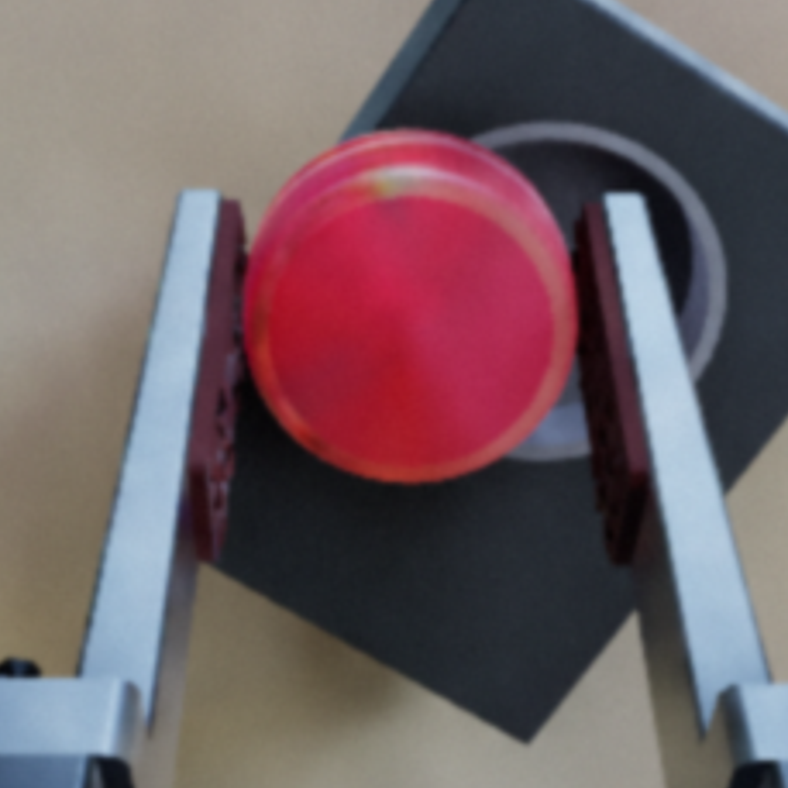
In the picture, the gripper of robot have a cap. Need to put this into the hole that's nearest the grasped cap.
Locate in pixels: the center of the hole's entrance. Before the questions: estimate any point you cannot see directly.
(544, 296)

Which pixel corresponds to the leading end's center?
(407, 284)

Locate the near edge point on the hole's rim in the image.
(521, 140)

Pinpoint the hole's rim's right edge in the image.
(708, 271)

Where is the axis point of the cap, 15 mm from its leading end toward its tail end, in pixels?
(410, 327)

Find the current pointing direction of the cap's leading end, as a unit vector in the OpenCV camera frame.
[0.01, -0.19, 0.98]

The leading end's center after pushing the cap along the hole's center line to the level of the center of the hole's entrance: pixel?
(407, 280)

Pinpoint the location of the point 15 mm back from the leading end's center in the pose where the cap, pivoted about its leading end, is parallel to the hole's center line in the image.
(409, 333)

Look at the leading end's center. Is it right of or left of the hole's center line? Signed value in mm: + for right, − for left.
-17.2

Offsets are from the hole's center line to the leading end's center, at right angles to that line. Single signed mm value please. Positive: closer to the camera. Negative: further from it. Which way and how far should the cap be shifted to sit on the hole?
-5.0

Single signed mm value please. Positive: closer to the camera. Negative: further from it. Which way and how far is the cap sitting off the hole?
5.0

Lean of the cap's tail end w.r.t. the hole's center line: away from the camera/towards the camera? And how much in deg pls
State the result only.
Towards, 3°

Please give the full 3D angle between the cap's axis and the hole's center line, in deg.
3°
